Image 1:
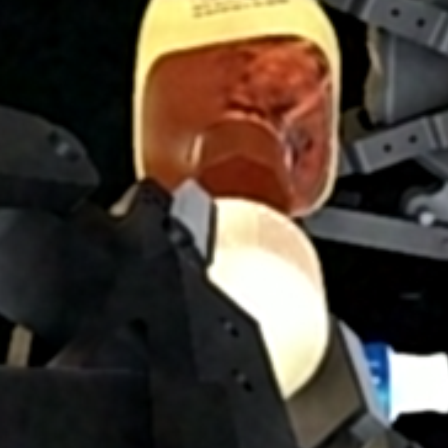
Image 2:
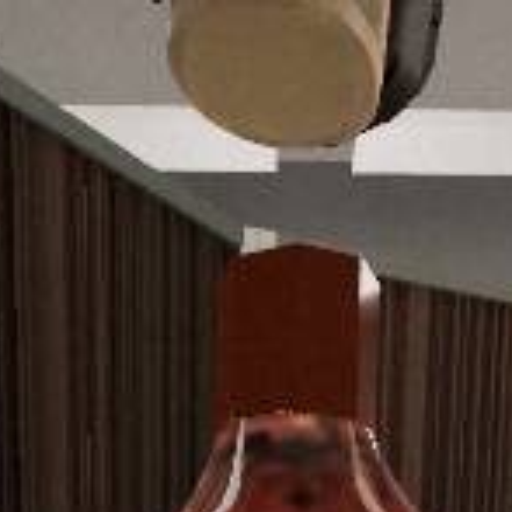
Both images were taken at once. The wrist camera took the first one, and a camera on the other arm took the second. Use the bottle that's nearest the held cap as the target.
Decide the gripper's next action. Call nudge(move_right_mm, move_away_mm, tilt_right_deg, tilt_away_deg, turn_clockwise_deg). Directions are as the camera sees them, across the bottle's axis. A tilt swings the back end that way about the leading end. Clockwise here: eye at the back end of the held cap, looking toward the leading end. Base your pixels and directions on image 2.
nudge(4.0, -0.5, -7, -1, 0)
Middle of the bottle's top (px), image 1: (238, 201)
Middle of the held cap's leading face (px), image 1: (237, 274)
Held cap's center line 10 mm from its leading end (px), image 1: (237, 294)
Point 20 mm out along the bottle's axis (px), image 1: (239, 240)
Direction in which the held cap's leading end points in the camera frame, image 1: [0.02, -0.21, 0.98]
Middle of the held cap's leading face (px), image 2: (274, 86)
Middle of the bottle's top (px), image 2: (297, 284)
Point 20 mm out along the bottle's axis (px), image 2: (300, 136)
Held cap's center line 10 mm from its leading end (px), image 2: (283, 10)
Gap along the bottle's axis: 26.7 mm
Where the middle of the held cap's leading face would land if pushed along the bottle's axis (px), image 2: (271, 285)
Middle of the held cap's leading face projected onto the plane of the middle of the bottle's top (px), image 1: (236, 217)
